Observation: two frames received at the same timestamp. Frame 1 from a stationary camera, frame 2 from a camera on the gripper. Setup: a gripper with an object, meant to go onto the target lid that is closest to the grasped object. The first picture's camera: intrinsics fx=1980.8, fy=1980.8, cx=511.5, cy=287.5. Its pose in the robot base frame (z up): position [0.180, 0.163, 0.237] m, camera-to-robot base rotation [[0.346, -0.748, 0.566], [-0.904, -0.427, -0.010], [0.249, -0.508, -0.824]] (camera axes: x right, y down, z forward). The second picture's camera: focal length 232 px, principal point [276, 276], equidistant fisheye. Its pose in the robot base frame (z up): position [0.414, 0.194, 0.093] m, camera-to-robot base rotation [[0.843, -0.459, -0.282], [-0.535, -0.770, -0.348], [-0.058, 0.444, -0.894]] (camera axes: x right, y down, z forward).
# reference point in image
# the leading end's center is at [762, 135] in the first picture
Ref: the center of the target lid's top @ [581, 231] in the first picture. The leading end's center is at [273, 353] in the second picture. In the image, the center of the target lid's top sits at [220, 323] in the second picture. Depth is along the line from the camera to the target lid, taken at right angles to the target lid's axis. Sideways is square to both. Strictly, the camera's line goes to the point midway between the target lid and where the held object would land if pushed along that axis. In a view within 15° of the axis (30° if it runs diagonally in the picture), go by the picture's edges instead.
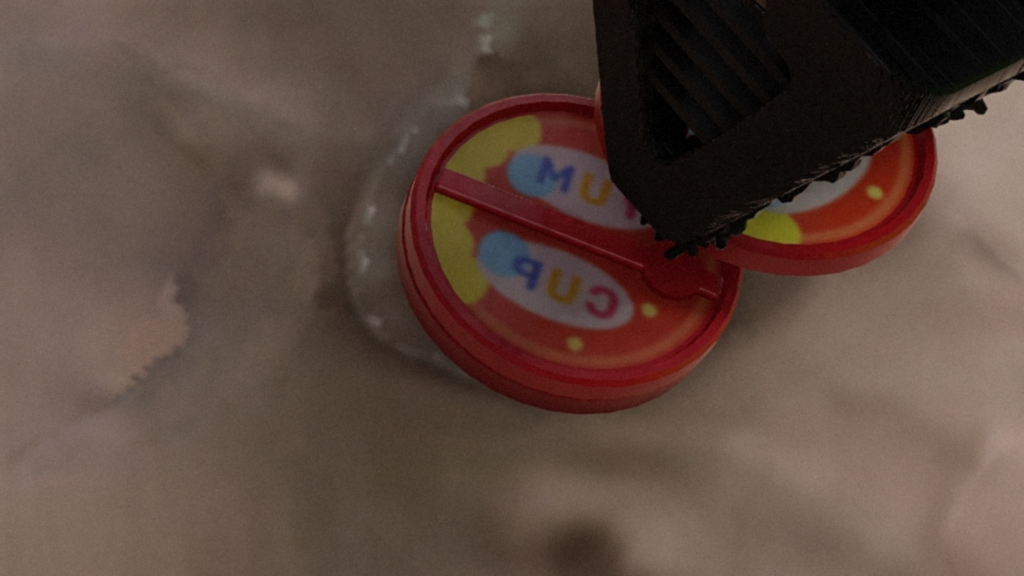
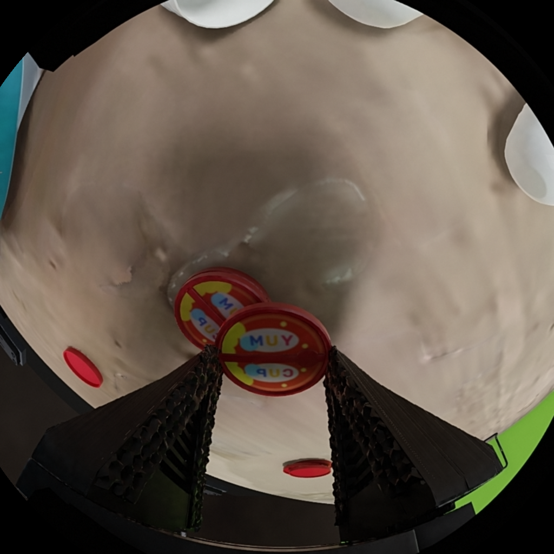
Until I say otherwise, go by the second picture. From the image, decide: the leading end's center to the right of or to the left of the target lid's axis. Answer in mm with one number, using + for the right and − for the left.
26

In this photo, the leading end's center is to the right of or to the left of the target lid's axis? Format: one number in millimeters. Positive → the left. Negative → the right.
-26

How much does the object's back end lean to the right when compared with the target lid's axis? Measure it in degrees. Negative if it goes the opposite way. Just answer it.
-1

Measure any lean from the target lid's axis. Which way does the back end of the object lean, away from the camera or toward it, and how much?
Toward the camera, 5 degrees.

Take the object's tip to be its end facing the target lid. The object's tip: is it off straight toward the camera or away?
Away, by 5°.
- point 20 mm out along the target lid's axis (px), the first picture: [622, 153]
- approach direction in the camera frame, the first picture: [-0.25, 0.51, 0.82]
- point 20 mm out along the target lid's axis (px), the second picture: [208, 352]
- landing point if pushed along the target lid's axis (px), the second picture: [275, 333]
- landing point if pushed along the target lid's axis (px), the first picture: [731, 186]
